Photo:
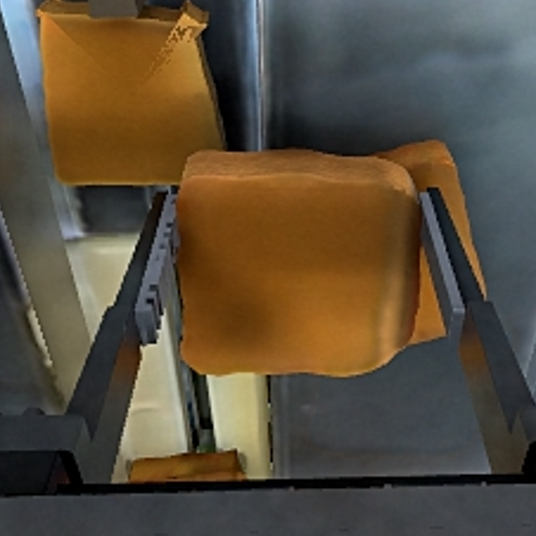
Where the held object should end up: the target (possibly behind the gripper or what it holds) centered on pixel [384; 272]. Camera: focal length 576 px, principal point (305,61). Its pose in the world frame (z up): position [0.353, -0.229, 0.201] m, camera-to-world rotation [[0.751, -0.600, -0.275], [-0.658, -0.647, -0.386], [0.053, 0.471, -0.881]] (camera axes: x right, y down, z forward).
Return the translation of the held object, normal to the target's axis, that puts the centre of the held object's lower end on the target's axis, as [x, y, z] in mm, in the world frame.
[13.6, -32.3, 0.0]

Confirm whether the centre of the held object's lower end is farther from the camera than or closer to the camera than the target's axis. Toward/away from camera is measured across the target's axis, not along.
Closer

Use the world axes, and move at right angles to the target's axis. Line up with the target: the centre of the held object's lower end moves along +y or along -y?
-y

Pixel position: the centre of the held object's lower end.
(299,256)

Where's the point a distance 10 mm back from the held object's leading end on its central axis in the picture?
(299,280)

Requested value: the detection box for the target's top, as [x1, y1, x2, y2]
[255, 154, 493, 366]

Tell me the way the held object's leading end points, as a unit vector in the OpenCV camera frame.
[-0.02, -0.48, 0.88]

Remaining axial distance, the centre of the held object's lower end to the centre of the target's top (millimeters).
5.0 mm

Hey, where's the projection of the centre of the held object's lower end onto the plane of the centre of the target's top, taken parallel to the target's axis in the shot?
(298,245)

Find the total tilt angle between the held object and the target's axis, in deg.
2 degrees
